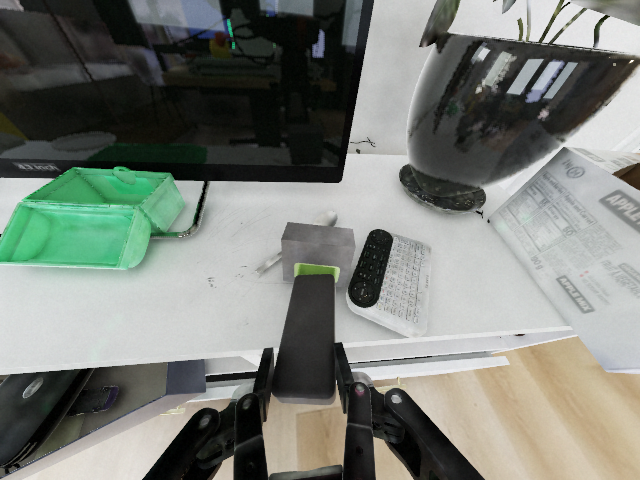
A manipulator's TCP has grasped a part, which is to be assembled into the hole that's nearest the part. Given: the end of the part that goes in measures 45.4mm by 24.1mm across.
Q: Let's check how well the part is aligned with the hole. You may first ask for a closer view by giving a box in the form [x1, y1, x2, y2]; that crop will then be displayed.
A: [200, 200, 440, 440]
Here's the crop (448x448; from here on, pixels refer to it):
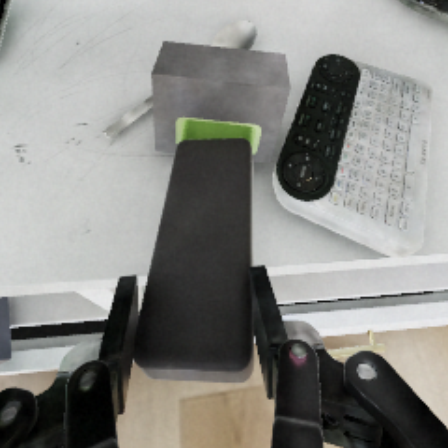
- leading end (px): [216, 148]
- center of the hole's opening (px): [217, 136]
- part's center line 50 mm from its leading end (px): [208, 225]
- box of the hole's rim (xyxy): [181, 119, 257, 153]
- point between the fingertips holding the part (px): [194, 286]
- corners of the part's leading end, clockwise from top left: [180, 137], [247, 135], [250, 159], [186, 160]
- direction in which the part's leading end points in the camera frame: [0.06, -0.61, 0.79]
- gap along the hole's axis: 5.9 mm
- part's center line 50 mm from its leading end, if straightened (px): [208, 225]
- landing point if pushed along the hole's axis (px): [216, 141]

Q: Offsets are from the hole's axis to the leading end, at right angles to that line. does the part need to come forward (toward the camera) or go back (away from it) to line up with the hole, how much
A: forward, 4.6 mm

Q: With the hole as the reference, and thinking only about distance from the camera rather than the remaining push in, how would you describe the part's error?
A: Further from the camera than the target

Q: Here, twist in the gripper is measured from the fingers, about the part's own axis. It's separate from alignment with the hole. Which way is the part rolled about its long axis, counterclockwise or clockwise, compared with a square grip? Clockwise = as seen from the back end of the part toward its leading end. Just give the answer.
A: counterclockwise

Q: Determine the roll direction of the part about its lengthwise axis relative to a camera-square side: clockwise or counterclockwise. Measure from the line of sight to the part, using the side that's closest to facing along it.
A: counterclockwise

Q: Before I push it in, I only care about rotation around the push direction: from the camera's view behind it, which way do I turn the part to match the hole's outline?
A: Clockwise

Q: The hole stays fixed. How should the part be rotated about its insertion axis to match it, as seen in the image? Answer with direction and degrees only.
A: clockwise 11 degrees
